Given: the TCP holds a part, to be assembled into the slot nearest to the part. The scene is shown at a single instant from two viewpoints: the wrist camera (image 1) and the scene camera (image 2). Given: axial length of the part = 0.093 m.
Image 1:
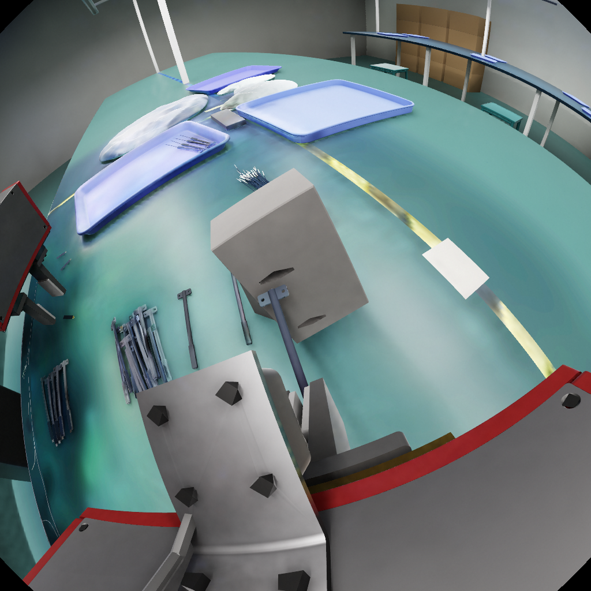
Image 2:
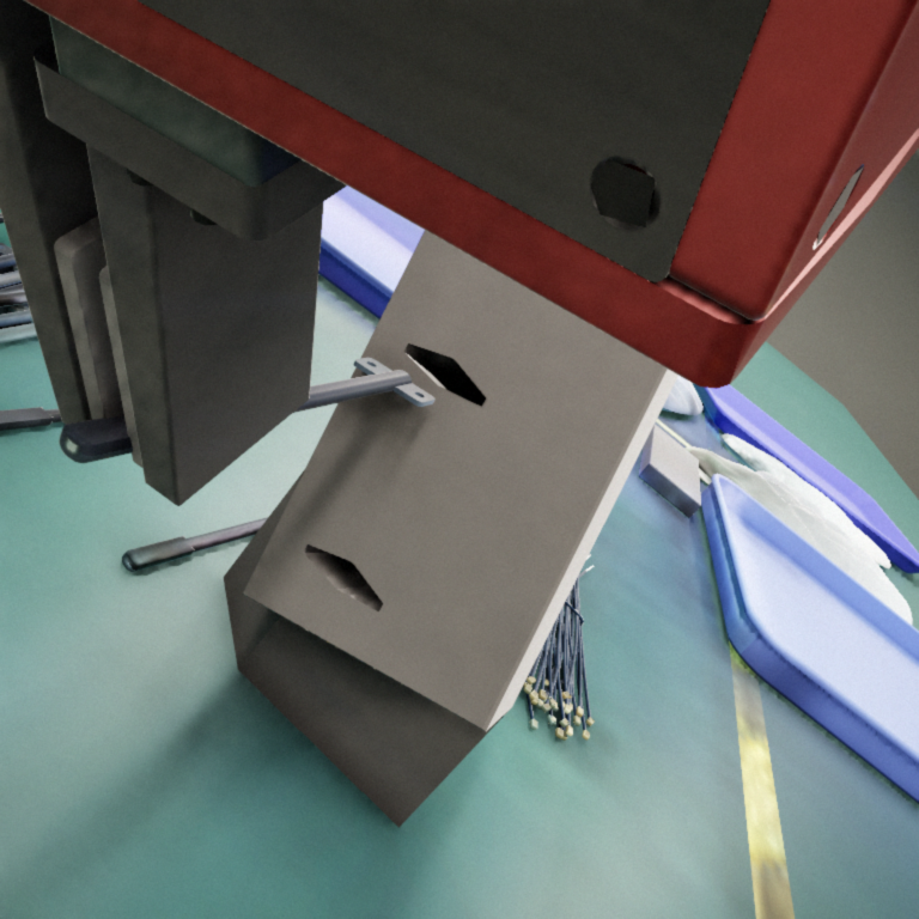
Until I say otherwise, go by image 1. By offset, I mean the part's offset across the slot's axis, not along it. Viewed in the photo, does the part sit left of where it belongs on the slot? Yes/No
Yes

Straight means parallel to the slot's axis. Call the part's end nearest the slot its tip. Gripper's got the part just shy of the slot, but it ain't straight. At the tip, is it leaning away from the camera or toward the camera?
Toward

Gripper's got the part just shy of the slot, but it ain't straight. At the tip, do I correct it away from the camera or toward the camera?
Away

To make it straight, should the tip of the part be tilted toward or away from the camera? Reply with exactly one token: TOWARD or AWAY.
AWAY

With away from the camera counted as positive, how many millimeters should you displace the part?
-7 mm

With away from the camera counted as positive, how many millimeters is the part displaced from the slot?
7 mm
